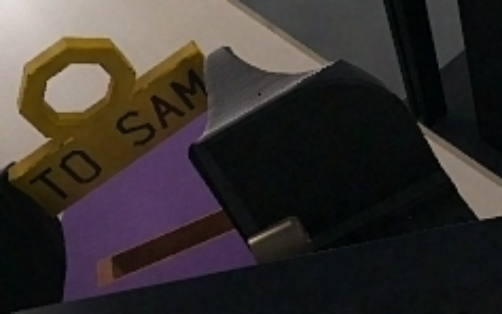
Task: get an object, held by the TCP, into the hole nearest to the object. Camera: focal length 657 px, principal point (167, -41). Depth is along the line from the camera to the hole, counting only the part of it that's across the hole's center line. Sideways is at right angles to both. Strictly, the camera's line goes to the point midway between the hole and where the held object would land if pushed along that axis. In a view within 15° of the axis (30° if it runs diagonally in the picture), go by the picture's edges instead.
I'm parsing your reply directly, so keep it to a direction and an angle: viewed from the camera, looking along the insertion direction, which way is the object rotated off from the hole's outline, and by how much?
counterclockwise 9°

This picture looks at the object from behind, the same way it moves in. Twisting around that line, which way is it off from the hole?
Counterclockwise.

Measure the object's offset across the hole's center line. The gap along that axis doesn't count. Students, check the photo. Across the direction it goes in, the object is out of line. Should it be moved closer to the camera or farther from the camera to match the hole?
Closer

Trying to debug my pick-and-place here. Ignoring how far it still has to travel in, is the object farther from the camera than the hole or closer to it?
Farther

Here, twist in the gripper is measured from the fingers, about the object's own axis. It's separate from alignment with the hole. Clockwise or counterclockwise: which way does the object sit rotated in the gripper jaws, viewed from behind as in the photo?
Counterclockwise

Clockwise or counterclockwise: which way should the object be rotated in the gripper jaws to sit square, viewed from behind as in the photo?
Clockwise

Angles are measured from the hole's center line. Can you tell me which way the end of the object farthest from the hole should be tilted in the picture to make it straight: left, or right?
Right

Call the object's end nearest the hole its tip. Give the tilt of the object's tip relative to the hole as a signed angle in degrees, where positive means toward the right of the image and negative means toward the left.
+7°

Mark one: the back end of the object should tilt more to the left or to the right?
right

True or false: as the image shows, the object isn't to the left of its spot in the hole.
False
